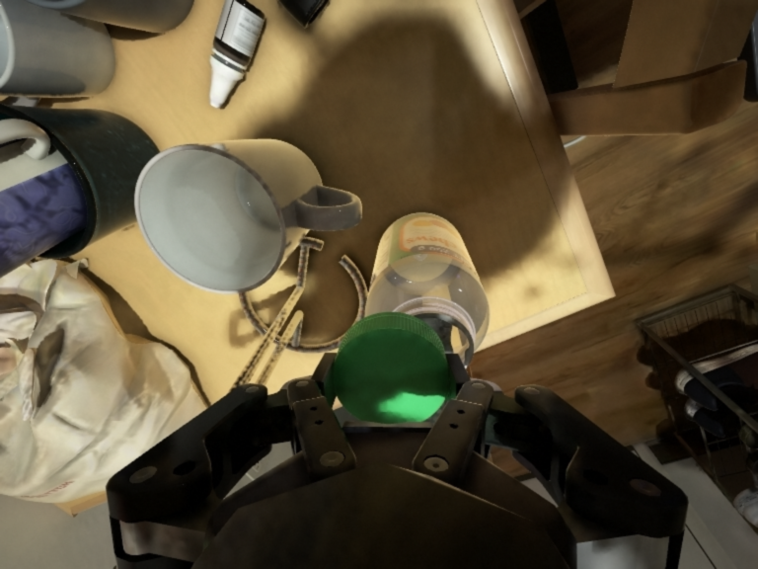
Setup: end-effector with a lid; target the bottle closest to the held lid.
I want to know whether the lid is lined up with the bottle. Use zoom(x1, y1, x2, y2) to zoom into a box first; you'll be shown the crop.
zoom(300, 260, 560, 520)
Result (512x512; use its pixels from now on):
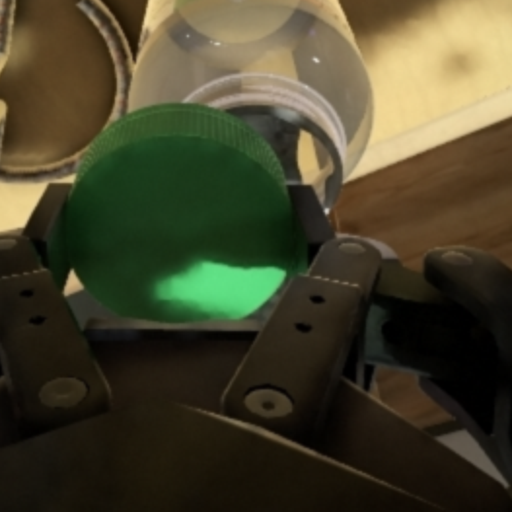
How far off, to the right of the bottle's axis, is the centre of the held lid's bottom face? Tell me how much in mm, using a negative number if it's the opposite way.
-20.9
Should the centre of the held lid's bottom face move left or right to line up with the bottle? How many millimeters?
Right, 20.9 mm
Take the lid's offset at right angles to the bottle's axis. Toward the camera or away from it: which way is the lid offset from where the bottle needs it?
Away
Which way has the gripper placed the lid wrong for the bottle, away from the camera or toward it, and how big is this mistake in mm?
Away from the camera, 2.4 mm.
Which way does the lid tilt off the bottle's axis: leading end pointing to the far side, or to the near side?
Far side
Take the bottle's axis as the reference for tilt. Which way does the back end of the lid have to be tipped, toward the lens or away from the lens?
Away from the lens
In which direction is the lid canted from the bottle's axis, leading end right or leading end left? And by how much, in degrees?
Left, 1°
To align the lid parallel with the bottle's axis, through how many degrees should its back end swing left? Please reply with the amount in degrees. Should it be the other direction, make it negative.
1
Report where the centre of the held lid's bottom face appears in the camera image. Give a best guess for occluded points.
[179, 199]
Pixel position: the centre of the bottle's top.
[255, 178]
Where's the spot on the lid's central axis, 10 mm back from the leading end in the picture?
[179, 220]
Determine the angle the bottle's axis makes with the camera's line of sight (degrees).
37°
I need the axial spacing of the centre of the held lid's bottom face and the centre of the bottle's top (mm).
6.4 mm
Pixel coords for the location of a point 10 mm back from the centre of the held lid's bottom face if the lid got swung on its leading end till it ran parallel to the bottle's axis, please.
[178, 223]
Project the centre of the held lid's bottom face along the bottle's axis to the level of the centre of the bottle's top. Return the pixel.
[180, 185]
